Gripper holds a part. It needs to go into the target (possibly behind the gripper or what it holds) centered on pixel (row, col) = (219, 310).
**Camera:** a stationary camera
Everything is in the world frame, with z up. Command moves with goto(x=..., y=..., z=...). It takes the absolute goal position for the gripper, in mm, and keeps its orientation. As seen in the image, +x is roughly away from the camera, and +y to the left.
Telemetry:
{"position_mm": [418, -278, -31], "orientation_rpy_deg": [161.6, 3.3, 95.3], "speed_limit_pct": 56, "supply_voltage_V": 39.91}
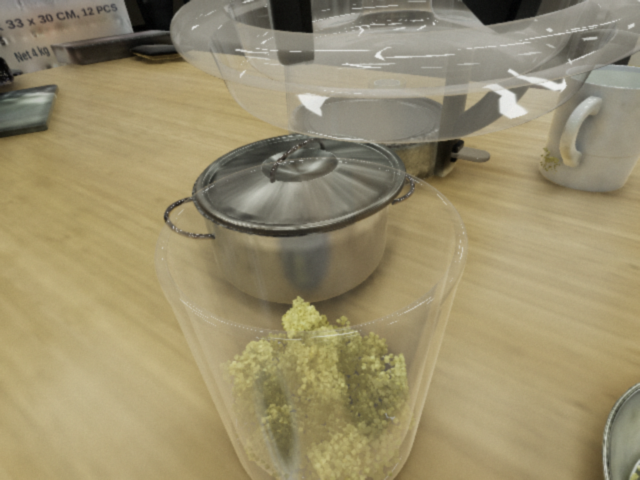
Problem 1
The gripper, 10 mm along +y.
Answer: goto(x=418, y=-268, z=-31)
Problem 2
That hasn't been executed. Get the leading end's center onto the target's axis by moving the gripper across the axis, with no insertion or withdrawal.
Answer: goto(x=417, y=-257, z=-31)
